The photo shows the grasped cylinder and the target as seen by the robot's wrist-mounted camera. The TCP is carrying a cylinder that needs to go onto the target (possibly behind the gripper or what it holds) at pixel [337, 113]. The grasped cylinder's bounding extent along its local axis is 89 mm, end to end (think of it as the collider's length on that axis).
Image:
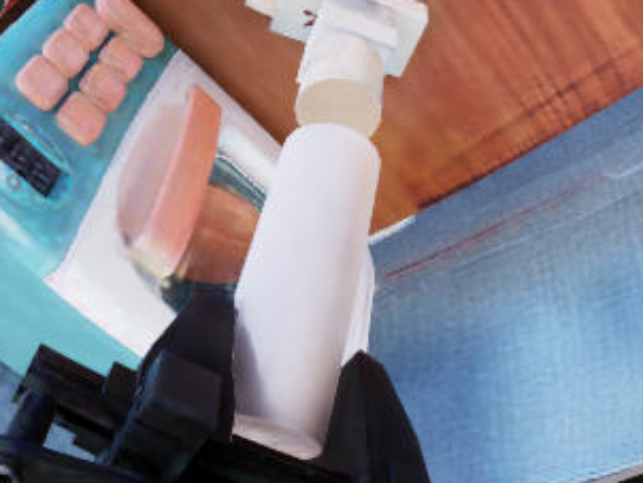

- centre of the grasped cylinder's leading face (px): (331, 157)
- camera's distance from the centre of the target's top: 22.6 cm
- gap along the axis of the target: 30 mm
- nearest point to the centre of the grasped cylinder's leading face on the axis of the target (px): (329, 169)
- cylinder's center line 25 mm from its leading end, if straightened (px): (322, 215)
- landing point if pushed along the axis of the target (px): (339, 102)

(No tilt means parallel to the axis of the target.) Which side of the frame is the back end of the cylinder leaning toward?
Left

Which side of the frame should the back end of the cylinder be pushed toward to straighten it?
Right

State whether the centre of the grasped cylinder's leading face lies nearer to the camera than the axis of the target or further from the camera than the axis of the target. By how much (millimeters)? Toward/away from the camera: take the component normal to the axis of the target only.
5 mm nearer

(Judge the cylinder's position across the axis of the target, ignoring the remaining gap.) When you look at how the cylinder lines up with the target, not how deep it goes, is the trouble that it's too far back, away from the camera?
No

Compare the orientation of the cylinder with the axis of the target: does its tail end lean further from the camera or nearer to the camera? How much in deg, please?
9 deg further

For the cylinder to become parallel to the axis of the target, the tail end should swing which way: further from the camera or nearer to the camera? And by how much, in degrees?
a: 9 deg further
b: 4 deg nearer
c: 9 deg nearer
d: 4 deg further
c
